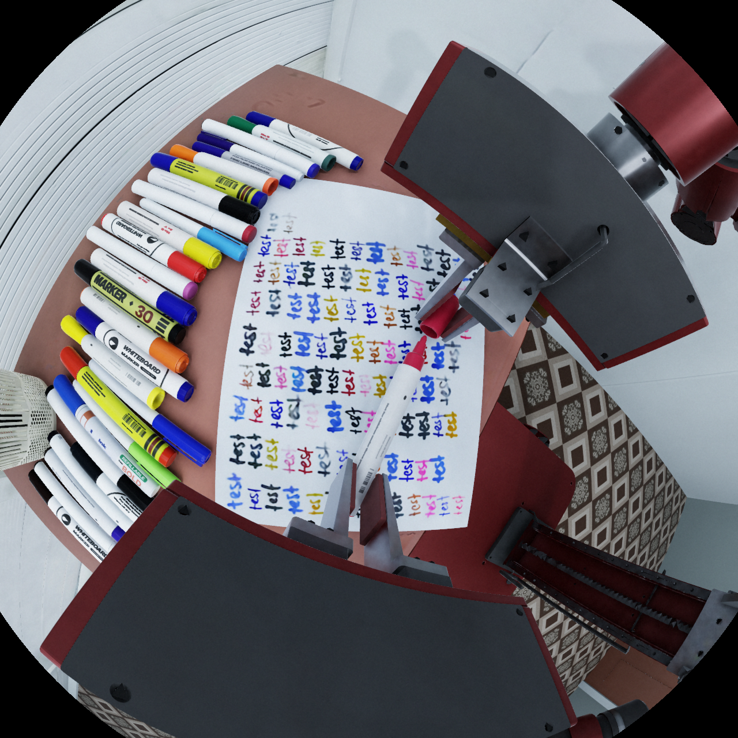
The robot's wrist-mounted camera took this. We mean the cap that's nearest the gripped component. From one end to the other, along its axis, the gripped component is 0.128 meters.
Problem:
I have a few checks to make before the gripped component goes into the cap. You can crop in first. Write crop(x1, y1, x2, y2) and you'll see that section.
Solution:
crop(380, 290, 480, 390)
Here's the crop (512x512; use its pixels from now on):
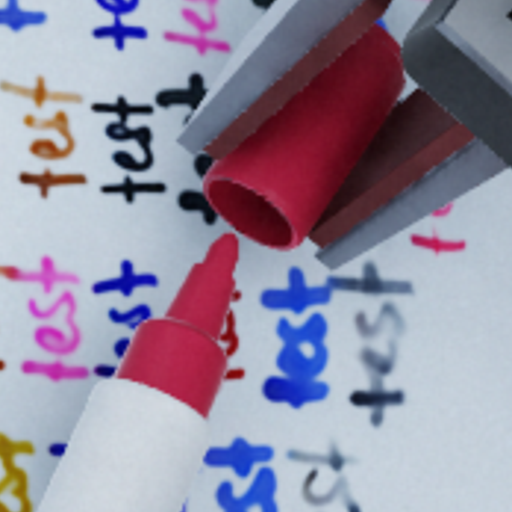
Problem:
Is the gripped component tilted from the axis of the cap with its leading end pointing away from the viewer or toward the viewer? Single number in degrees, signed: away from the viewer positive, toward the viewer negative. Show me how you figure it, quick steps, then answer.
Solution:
If it were straight, the gripped component would be seen about 67° from end-on
It's seen about 67° from end-on
Its rear end leans 67 - 67 = 0°
=> 0
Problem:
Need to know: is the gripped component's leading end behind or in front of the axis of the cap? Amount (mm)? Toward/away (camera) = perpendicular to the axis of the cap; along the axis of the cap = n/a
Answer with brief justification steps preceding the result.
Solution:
Leading end at (233, 232), cap at (250, 213)
Gap along the axis ≈ 5.7 mm
Pushed straight in, it lands at (255, 200)
Its miss has a component of 14.2 px toward the viewer
Scale that way ≈ 2.94 px/mm
Offset = 14.2 / 2.94 = 4.8 mm
=> in front, 4.8 mm
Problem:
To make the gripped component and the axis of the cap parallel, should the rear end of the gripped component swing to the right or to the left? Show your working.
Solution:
Leading end at (233, 232)
30 mm back along its center line: (145, 430)
If it were straight, that would be at (108, 409)
The difference has a component of 42.6 px to the right
At about 7.79 px/mm, that's 42.6 / 7.79 = 5.5 mm
Its rear end leans asin(5.5 / 30) = 11° that way, so its leading end points to the left
=> left
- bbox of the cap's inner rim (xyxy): [207, 179, 292, 246]
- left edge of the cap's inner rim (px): (208, 184)
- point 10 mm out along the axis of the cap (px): (211, 269)
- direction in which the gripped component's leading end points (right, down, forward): [0.43, -0.88, 0.22]
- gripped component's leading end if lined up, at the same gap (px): (228, 245)
